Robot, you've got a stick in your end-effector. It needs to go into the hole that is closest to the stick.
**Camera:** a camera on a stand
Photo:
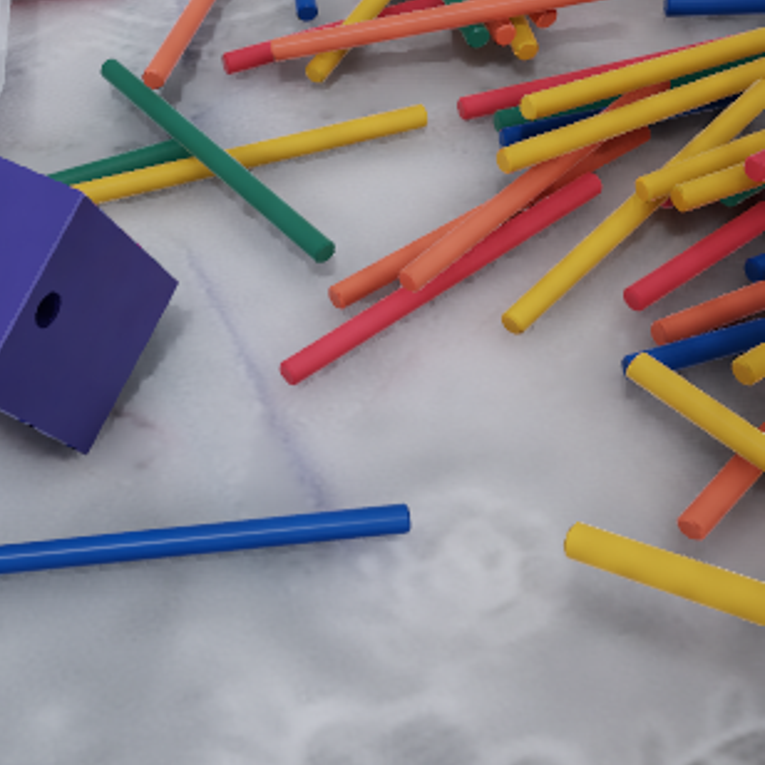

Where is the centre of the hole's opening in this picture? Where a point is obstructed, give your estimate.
[48, 310]
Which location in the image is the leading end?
[570, 539]
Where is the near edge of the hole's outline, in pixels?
[38, 305]
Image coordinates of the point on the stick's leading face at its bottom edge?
[564, 557]
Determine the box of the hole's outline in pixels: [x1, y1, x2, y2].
[35, 291, 60, 328]
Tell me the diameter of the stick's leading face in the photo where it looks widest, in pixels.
38
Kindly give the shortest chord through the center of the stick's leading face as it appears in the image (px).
14
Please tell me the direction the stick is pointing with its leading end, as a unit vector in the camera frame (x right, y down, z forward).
[-0.74, -0.23, 0.64]
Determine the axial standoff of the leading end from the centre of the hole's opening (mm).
83.3
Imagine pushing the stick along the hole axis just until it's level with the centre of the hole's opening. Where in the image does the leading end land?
[60, 296]
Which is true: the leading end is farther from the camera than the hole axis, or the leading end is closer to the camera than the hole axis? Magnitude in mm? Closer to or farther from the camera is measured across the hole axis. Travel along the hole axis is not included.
1.4 mm farther
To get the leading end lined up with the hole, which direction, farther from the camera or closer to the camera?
closer
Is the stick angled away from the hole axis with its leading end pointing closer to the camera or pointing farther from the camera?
farther
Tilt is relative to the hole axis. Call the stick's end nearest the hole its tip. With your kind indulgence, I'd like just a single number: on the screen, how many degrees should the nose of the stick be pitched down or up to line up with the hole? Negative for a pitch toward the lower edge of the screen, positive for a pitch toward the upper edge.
+7°
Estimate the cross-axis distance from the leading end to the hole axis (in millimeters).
3.0
